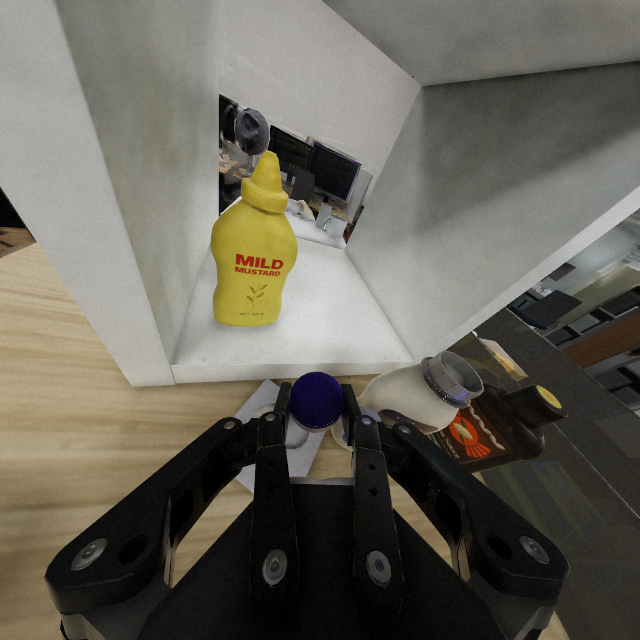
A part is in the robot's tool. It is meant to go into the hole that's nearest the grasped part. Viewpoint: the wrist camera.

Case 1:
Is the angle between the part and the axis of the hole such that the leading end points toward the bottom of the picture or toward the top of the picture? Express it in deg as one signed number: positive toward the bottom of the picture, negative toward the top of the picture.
-6

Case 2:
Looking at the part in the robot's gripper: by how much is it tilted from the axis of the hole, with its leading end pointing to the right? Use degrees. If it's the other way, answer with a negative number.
16

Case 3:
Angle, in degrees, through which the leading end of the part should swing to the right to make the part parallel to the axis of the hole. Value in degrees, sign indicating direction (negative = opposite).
-16

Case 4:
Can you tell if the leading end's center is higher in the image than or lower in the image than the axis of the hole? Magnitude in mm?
lower, 7.3 mm

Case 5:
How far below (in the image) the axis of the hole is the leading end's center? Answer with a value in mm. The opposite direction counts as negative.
7.3
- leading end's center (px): (315, 403)
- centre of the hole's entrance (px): (291, 426)
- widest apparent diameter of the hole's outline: 42 px
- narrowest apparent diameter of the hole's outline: 37 px
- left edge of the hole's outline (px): (273, 424)
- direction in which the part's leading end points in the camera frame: [-0.07, 0.65, 0.76]

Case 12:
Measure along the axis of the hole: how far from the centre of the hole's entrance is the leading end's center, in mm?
Unclear from this far: roughly 77 to 102 mm. A closer look would help.
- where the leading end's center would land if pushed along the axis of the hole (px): (289, 434)
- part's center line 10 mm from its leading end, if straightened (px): (320, 397)
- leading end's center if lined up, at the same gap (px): (318, 394)
